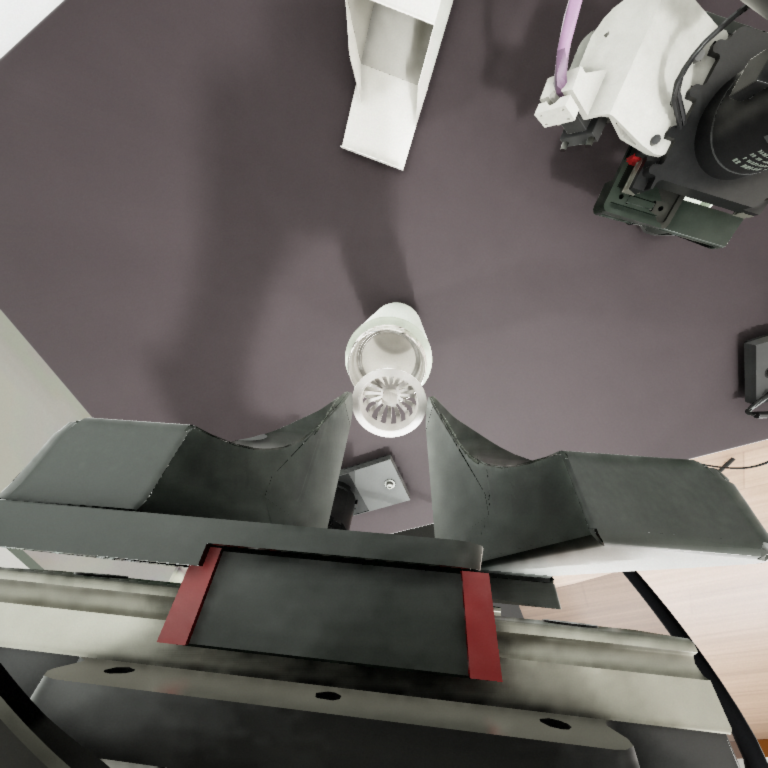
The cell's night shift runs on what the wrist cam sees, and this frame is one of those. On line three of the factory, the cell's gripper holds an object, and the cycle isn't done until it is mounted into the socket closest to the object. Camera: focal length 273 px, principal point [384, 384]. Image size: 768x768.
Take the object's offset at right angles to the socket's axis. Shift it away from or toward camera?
Toward
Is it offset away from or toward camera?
Away
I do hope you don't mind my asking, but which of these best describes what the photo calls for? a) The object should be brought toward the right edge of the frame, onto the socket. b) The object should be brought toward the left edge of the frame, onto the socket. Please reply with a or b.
b
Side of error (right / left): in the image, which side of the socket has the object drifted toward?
Right
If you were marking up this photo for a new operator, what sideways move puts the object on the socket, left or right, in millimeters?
Left, 5.5 mm
